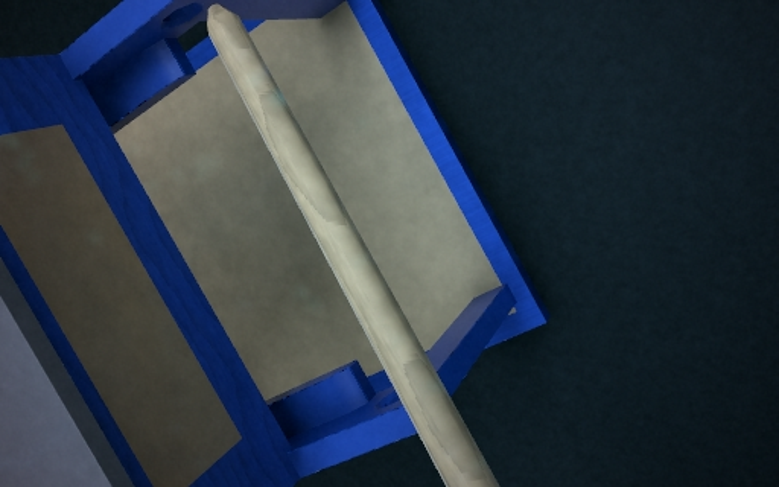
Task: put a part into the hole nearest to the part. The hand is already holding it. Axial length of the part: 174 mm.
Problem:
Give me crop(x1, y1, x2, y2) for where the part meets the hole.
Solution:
crop(150, 0, 310, 160)
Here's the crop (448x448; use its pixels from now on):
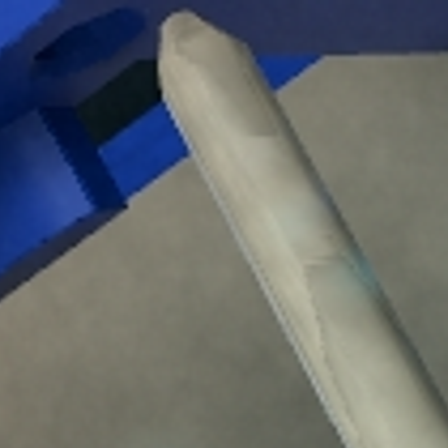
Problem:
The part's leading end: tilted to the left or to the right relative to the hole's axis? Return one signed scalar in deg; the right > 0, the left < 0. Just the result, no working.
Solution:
1
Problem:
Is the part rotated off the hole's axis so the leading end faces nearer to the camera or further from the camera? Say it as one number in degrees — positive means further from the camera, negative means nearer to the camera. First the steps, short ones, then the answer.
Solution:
If it were straight, the part would be seen about 74° from end-on
It's seen about 47° from end-on
Its rear end leans 74 - 47 = 27° nearer to the camera, so its leading end points further from the camera
=> 27
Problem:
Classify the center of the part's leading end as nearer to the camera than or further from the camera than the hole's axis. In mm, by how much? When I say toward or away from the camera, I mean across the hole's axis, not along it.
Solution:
9.3 mm nearer
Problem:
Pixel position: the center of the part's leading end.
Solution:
(179, 25)
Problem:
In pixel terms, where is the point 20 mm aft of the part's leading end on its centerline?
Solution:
(267, 187)
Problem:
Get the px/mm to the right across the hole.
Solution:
11.0
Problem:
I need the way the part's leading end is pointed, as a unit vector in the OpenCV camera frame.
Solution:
[-0.45, -0.80, 0.40]
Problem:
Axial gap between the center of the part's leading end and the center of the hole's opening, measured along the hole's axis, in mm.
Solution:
5.1 mm
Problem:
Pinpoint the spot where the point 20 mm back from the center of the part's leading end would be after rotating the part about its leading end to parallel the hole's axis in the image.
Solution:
(293, 227)
